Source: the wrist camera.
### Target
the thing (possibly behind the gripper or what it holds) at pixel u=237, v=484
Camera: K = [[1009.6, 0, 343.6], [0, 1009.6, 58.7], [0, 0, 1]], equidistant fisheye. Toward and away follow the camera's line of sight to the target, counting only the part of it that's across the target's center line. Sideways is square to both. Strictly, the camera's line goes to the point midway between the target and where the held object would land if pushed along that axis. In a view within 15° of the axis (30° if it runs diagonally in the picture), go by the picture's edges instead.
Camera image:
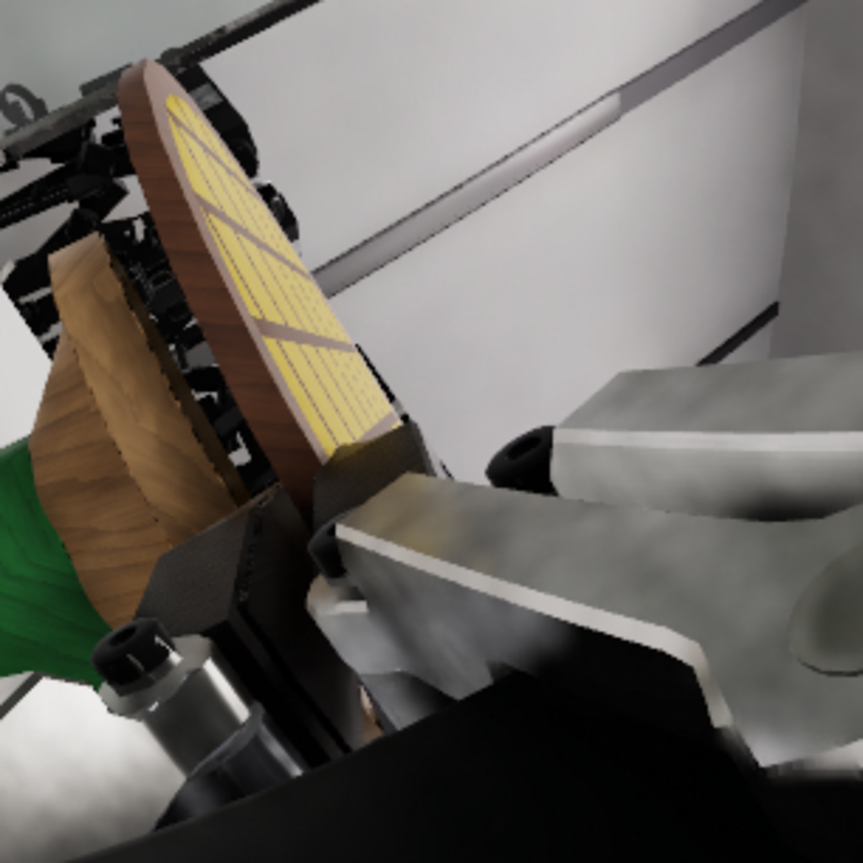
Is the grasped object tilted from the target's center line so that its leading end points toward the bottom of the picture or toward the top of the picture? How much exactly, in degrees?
0°
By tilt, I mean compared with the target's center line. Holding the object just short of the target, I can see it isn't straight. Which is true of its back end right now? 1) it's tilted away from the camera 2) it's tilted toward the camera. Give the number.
2
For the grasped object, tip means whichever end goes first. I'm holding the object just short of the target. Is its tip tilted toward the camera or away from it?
Away from the camera.
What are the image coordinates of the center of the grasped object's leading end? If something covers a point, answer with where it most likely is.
[354, 446]
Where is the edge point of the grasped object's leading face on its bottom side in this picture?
[568, 786]
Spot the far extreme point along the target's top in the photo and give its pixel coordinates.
[244, 483]
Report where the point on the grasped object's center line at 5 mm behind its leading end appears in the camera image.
[377, 432]
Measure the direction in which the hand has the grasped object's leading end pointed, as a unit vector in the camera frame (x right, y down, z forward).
[-0.86, 0.50, -0.07]
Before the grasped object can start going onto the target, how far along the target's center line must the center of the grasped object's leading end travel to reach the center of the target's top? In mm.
22 mm
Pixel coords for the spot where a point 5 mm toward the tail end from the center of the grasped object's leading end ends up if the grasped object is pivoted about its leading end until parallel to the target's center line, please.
[377, 432]
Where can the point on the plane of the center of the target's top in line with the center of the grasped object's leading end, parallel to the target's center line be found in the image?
[250, 503]
